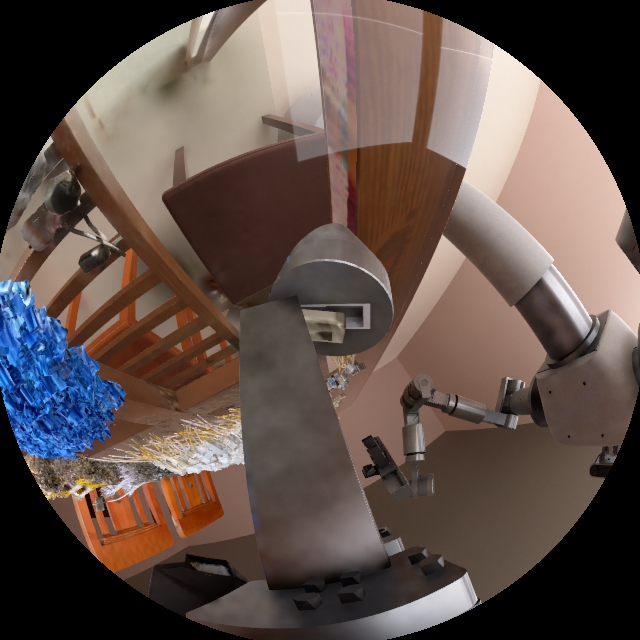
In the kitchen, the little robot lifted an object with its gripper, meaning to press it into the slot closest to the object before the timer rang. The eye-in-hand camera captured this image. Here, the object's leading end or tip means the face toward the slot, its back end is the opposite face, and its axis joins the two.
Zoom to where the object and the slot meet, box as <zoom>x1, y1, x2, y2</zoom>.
<zoom>230, 250, 390, 410</zoom>
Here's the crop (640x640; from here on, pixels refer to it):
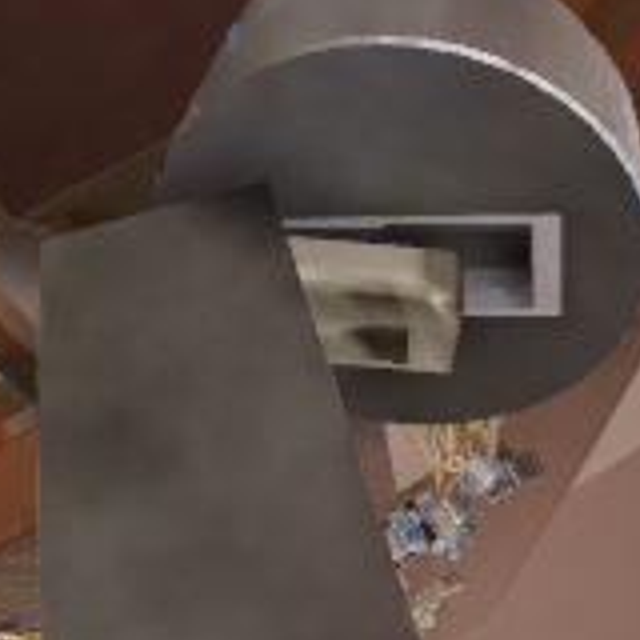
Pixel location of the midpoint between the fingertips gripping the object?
(183, 300)
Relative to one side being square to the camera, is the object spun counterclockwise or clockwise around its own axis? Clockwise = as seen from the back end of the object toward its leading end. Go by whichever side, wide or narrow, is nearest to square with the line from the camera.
counterclockwise
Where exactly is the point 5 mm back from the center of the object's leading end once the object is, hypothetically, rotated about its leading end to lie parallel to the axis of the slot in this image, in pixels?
(319, 310)
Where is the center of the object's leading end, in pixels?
(327, 277)
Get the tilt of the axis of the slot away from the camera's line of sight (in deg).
43°
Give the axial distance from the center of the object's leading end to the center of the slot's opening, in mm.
1.4 mm
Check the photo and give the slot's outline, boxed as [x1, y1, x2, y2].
[255, 223, 534, 308]
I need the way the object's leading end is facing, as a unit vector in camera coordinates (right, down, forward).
[0.07, -0.69, 0.72]
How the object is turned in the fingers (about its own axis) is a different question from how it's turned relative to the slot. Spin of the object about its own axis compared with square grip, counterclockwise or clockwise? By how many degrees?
clockwise, 10°
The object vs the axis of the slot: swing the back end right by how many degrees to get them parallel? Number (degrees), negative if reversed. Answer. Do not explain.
-4
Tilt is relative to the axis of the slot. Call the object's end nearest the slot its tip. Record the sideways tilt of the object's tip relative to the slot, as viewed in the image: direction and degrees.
Left, 4°
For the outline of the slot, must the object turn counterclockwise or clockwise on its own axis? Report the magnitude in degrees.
counterclockwise, 11°
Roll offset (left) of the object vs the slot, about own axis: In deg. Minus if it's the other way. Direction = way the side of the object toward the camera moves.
-11
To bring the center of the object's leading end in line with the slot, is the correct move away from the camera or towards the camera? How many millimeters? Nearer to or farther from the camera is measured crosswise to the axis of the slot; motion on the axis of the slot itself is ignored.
towards, 2.1 mm
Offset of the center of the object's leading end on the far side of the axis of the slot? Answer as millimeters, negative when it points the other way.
+2.1
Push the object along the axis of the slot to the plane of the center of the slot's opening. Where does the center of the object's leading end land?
(329, 268)
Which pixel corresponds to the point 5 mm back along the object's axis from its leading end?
(322, 310)
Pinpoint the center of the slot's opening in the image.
(396, 269)
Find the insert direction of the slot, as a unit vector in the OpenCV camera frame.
[0.15, -0.68, 0.72]
